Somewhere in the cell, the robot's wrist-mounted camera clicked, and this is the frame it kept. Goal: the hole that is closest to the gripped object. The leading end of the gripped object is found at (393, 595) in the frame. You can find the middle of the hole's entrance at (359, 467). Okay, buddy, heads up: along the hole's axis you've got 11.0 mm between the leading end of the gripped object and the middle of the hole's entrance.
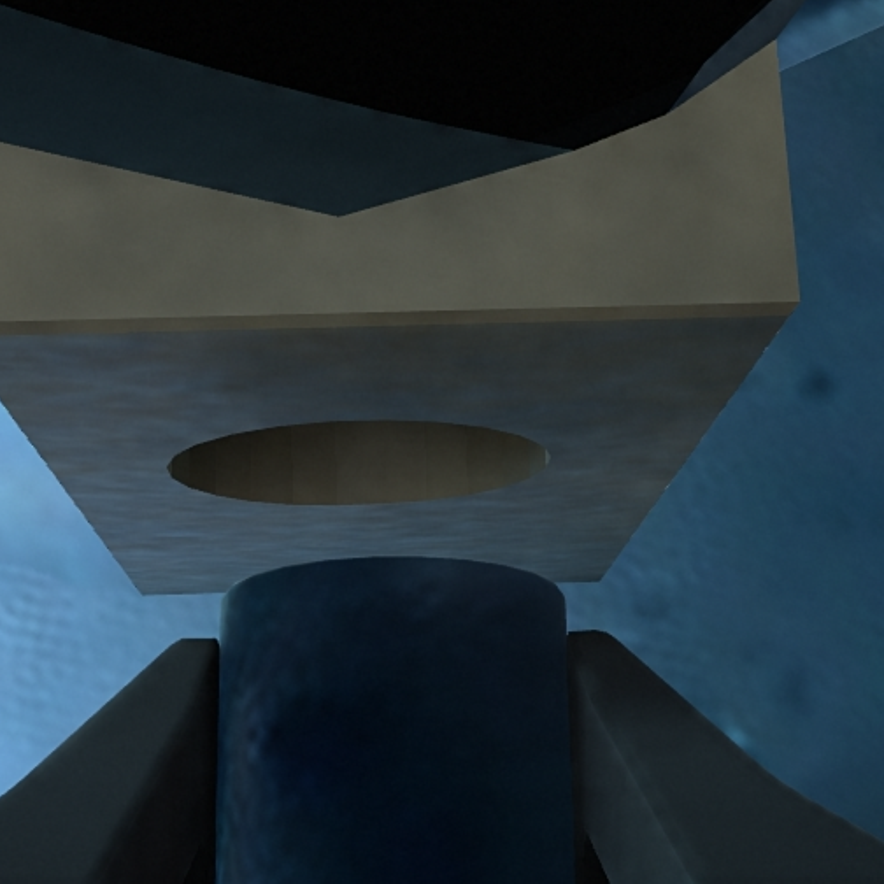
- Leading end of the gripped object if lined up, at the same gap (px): (363, 612)
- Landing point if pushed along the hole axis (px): (388, 442)
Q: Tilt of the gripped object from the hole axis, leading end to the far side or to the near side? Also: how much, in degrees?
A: Far side, 4°
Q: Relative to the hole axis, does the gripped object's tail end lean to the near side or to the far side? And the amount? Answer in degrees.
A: Near side, 4°
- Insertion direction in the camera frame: [-0.03, -0.96, 0.26]
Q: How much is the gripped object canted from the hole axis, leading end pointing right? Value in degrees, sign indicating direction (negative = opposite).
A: 1
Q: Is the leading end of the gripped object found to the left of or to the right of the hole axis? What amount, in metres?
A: Right, 0.0022 m
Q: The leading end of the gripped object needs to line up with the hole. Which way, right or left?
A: Left
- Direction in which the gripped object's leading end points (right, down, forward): [-0.01, -0.94, 0.33]
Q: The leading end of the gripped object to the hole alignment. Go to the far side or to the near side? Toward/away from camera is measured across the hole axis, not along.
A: Far side
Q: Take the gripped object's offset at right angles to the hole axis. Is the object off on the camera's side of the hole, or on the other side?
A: the camera's side
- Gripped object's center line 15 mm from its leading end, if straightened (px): (399, 815)
